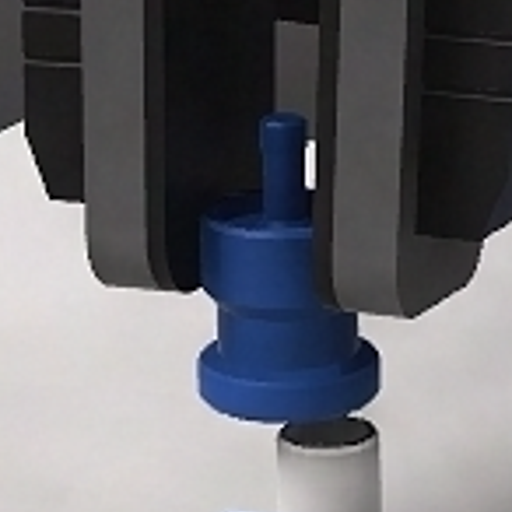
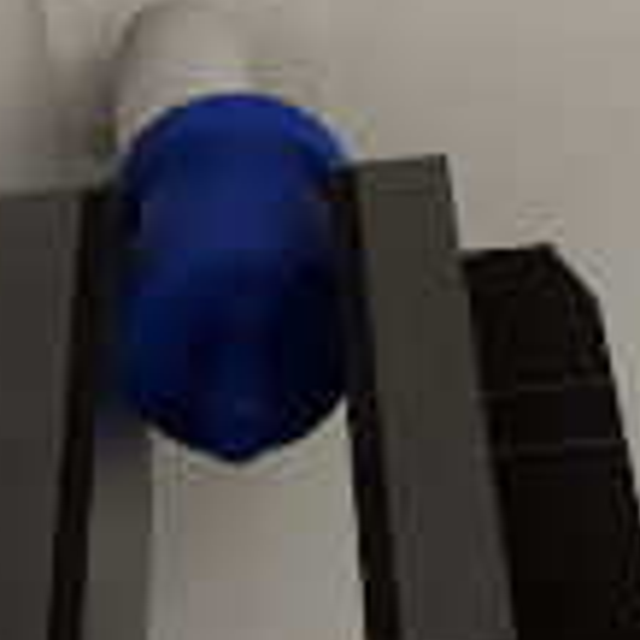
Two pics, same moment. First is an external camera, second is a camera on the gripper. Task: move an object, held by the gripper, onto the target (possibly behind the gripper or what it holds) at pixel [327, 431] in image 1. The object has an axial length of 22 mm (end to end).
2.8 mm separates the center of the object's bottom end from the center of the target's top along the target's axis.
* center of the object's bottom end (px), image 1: [289, 393]
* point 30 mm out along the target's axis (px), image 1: [316, 61]
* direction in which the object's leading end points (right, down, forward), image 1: [0.00, 0.94, 0.35]
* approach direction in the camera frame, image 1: [0.01, 0.93, 0.36]
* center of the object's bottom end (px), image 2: [235, 197]
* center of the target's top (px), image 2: [181, 174]
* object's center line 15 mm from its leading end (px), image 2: [236, 351]
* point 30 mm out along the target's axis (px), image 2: [177, 495]
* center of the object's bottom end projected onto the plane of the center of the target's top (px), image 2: [234, 171]
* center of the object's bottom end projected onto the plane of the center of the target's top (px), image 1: [291, 426]
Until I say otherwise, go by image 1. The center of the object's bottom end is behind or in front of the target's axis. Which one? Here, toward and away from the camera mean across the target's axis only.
behind
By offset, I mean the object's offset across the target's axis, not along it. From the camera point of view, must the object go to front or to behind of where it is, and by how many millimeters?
To front, 1.3 mm
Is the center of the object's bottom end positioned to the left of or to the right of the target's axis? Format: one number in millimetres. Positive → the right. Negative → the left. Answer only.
-2.9
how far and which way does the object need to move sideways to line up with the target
2.9 mm right
